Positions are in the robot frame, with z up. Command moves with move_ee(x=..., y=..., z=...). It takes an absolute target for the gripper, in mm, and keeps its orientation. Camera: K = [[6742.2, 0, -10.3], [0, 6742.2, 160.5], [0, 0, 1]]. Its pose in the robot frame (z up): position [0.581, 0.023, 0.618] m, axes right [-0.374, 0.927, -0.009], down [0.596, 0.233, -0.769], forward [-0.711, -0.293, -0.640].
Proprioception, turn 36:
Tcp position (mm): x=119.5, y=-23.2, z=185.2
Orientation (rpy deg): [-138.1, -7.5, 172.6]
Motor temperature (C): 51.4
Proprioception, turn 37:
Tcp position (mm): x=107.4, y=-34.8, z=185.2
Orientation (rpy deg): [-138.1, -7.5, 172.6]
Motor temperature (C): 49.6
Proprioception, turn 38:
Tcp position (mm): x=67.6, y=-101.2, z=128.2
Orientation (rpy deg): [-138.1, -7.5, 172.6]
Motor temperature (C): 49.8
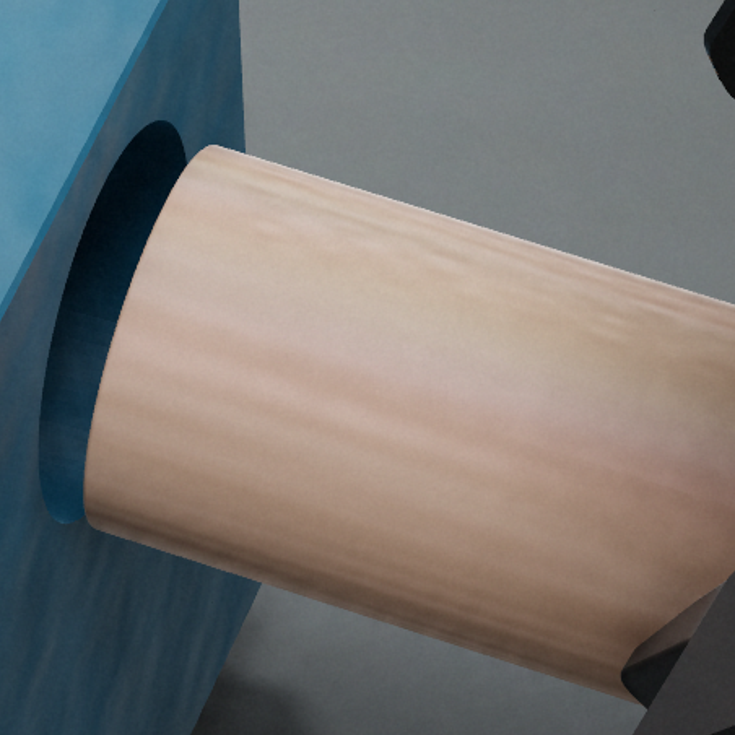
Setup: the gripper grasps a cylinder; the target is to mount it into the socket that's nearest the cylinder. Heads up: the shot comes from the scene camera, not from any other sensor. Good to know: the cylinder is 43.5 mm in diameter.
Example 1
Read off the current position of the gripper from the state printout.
x=67.6, y=-101.2, z=128.2
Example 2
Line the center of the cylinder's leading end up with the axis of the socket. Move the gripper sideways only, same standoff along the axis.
move_ee(x=67.3, y=-101.2, z=128.5)
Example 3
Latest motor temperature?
49.8 C
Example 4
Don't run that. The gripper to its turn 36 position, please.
move_ee(x=119.5, y=-23.2, z=185.2)
